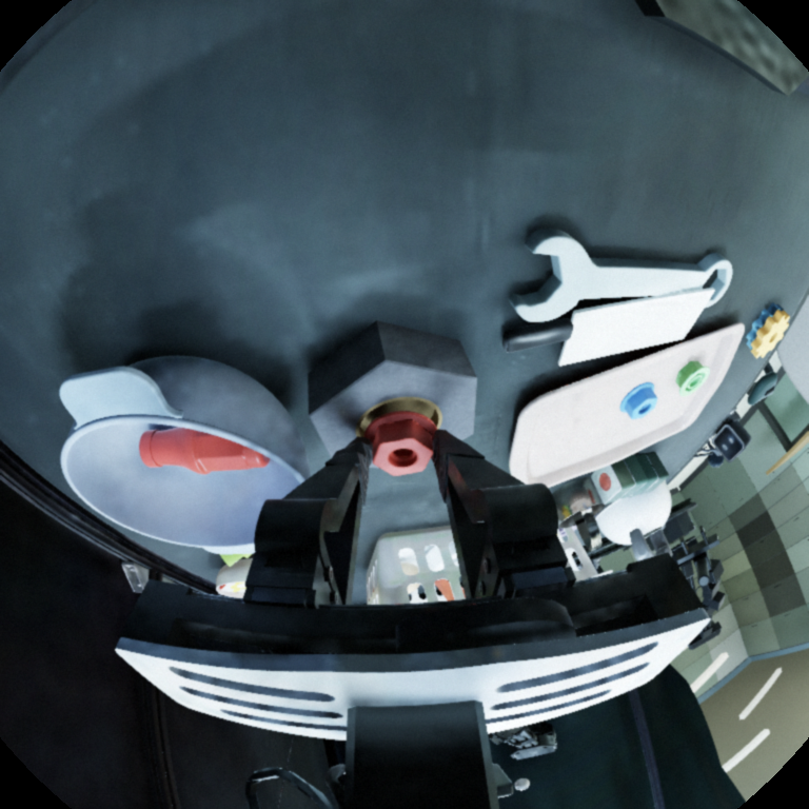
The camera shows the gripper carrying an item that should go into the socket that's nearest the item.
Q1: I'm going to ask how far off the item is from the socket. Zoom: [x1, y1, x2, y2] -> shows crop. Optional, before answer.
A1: [320, 330, 460, 470]
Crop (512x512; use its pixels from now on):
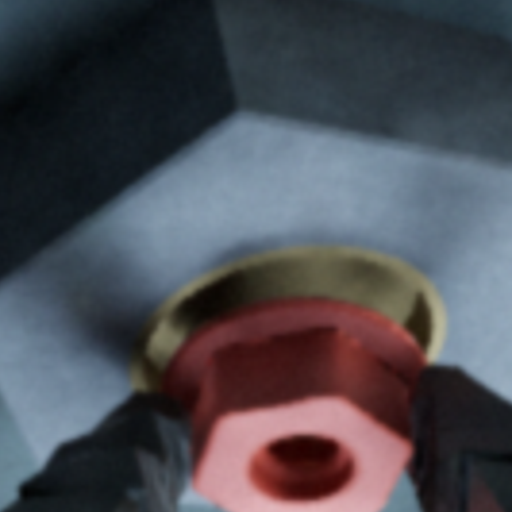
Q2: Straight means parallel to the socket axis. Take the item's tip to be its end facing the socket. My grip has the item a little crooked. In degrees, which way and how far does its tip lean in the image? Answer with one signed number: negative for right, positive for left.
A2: -7°
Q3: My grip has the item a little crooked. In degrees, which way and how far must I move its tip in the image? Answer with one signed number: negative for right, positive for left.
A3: 7°
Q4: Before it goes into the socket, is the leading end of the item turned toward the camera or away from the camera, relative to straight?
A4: away
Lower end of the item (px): (296, 392)
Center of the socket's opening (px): (289, 354)
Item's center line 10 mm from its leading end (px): (300, 452)
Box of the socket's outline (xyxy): [142, 255, 432, 438]
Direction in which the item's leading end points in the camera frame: [-0.05, -0.67, 0.74]
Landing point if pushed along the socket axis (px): (288, 356)
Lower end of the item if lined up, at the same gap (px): (298, 391)
